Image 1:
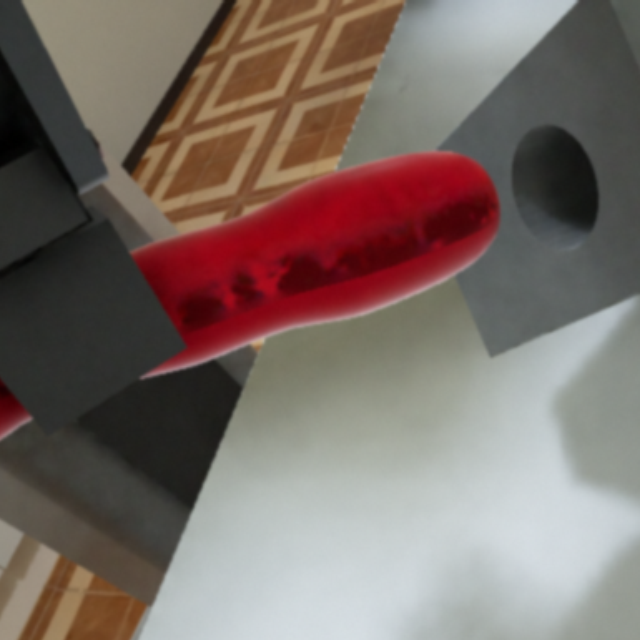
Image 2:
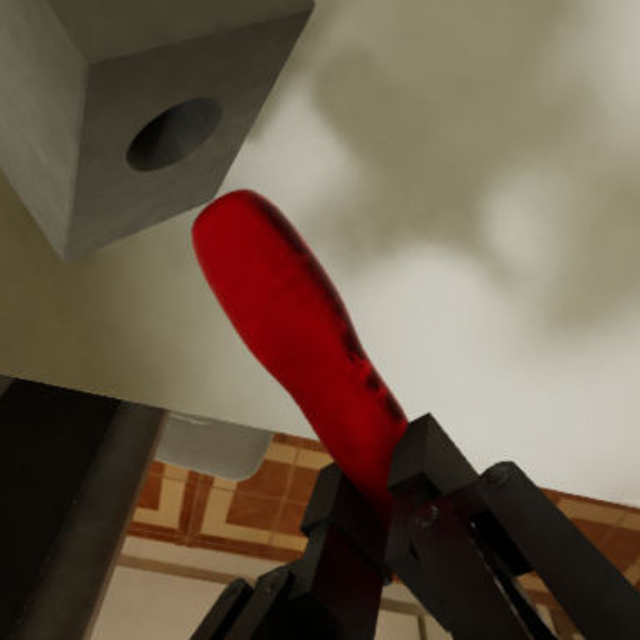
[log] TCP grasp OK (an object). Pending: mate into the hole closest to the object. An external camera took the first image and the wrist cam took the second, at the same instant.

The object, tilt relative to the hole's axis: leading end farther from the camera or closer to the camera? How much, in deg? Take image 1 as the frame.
Closer, 1°
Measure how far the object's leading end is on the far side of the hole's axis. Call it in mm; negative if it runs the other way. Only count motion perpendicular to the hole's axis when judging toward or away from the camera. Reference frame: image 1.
-1.8
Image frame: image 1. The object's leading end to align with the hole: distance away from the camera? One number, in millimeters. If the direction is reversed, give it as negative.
1.8
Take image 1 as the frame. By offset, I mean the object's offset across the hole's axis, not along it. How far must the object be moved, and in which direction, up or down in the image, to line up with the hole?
2.0 mm down
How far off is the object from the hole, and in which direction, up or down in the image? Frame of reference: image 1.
2.0 mm up
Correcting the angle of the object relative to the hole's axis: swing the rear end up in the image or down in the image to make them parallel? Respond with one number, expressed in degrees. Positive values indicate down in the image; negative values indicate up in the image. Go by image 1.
-1
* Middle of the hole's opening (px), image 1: x=552, y=189
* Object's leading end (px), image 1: x=481, y=198
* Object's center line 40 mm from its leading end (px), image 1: x=240, y=281
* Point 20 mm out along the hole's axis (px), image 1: x=453, y=222
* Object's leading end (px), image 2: x=217, y=203
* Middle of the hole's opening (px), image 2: x=175, y=136
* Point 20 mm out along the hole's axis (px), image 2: x=235, y=228
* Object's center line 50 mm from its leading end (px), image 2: x=367, y=433
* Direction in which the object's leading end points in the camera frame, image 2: [-0.55, -0.84, -0.05]
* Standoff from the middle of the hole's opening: 15.2 mm
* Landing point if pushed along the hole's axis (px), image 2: x=170, y=131
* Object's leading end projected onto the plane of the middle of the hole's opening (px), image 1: x=556, y=174
